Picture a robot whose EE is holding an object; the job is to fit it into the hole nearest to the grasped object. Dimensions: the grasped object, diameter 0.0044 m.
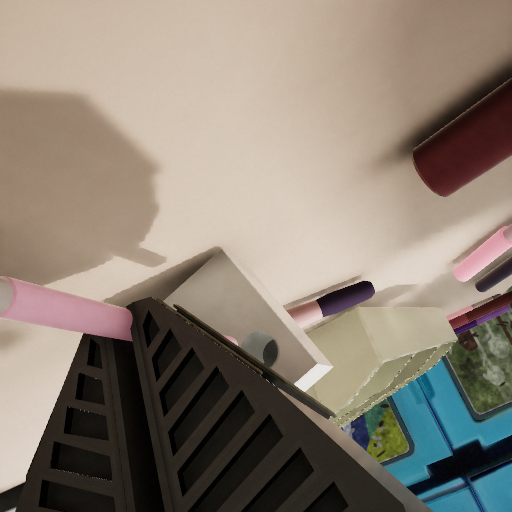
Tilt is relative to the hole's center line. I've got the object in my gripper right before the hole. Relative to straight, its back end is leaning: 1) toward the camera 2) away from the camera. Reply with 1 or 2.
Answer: 2

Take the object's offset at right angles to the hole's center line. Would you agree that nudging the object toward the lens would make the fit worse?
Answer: No
